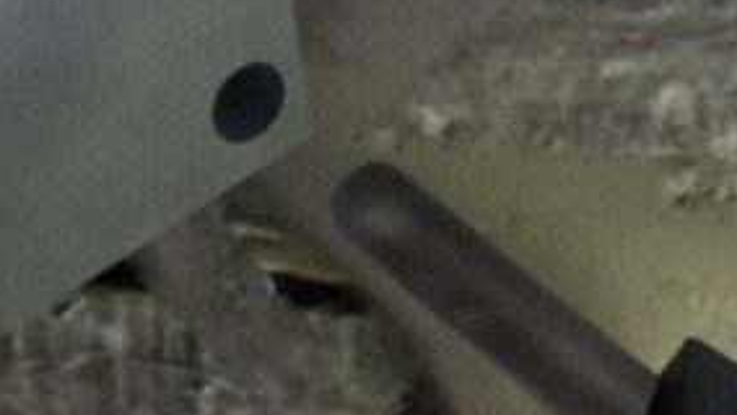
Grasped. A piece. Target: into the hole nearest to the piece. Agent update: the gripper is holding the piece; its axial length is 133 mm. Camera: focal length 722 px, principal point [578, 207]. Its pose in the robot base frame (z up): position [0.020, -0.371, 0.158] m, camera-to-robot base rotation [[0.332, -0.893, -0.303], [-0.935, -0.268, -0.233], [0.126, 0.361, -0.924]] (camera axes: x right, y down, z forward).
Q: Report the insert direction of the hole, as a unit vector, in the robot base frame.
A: [0.00, 0.85, -0.53]
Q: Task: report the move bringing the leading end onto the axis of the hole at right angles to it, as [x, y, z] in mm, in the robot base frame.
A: [0.9, -3.9, -6.3]
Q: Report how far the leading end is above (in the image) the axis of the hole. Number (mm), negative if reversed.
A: -3.9
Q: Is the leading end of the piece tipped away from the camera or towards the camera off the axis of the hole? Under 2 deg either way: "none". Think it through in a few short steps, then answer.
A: If it were straight, the piece would be seen about 57° from end-on
It's seen about 61° from end-on
Its rear end leans 61 - 57 = 4° away from the camera, so its leading end points towards the camera
Answer: Towards
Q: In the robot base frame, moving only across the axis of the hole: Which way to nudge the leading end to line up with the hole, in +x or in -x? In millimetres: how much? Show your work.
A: Move down in the image ≈ -3.9 mm, along [-0.91, 0.22, 0.35]
Move away from the camera ≈ 6.3 mm, along [-0.41, -0.48, -0.77]
x: -3.9 × -0.91 + 6.3 × -0.41 = 1.0 mm
Answer: 1.0 mm +x
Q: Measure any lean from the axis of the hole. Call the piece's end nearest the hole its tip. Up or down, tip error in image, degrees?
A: Up 10°
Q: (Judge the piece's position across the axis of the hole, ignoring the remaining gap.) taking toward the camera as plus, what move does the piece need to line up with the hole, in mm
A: -6.3 mm
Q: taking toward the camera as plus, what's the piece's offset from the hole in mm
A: +6.3 mm
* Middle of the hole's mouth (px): [250, 103]
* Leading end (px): [348, 184]
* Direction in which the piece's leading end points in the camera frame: [-0.79, -0.57, 0.23]
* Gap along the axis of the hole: 27.1 mm
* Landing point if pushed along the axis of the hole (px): [209, 110]
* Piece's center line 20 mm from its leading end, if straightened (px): [466, 247]
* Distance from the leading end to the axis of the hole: 7.4 mm
